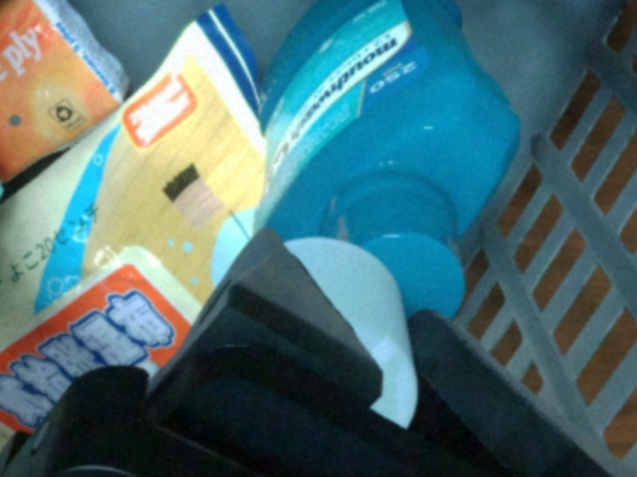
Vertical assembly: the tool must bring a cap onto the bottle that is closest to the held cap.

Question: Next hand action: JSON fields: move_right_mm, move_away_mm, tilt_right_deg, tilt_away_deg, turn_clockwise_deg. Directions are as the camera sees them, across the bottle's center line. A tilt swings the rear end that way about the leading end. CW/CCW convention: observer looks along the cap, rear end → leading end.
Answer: {"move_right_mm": 17.0, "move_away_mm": 4.9, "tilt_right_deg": 1, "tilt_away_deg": -4, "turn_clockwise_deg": 0}
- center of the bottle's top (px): (401, 292)
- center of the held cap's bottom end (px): (314, 310)
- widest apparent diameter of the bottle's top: 130 px
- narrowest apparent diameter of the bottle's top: 110 px
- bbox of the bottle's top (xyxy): [336, 234, 465, 346]
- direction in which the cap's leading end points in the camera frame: [-0.04, -0.51, 0.86]
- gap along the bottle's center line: 10.6 mm
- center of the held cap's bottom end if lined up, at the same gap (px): (406, 320)
